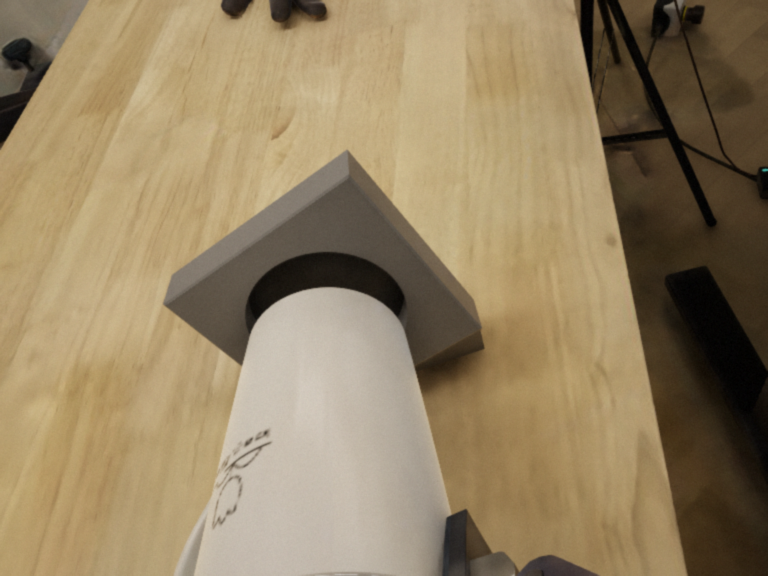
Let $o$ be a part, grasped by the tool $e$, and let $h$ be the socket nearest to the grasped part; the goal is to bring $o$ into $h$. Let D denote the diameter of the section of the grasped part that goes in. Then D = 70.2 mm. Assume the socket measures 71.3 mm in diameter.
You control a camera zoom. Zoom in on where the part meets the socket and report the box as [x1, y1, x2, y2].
[80, 126, 530, 576]
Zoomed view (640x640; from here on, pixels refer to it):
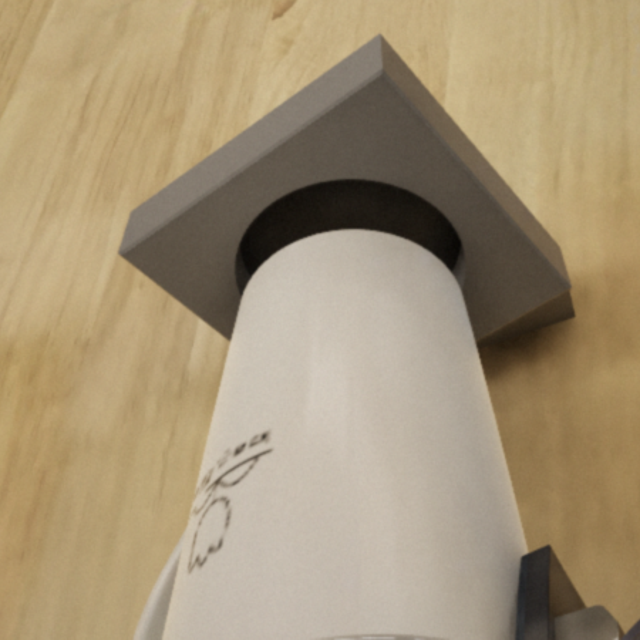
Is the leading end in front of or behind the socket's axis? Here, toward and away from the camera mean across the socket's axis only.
behind
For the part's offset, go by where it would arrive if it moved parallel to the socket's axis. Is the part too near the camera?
No
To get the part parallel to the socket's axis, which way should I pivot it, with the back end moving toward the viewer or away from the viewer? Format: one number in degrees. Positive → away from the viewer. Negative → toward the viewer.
-0.3
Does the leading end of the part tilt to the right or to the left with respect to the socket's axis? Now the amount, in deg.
left, 0.1°
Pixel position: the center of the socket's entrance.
(351, 274)
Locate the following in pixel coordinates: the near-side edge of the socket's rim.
(350, 179)
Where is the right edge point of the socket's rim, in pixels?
(465, 272)
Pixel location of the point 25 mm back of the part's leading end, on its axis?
(354, 370)
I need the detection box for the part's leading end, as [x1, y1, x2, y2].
[244, 226, 460, 384]
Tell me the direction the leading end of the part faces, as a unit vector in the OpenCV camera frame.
[-0.08, -0.61, 0.79]
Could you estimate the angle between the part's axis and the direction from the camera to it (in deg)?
42.9°
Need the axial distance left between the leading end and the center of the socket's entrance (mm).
8 mm
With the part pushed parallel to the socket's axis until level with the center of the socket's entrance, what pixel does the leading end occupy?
(353, 293)
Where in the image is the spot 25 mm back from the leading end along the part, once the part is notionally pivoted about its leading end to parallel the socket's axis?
(354, 370)
